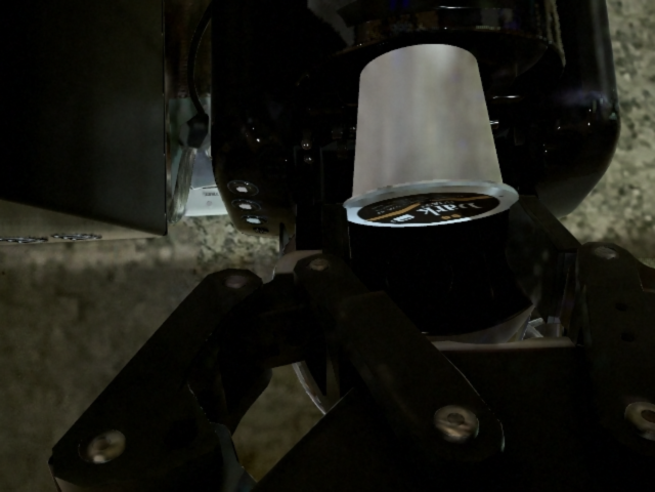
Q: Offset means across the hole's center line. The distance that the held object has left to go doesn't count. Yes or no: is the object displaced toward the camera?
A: Yes

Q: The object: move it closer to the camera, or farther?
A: Farther

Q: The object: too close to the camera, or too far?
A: Too close

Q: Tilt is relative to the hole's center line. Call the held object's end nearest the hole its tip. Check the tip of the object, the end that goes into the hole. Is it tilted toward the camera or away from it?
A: Away from it

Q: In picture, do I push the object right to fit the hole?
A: Yes

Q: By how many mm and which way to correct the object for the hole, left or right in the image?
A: 2.0 mm right

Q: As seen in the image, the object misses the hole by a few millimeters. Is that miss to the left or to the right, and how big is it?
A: To the left, 2.0 mm
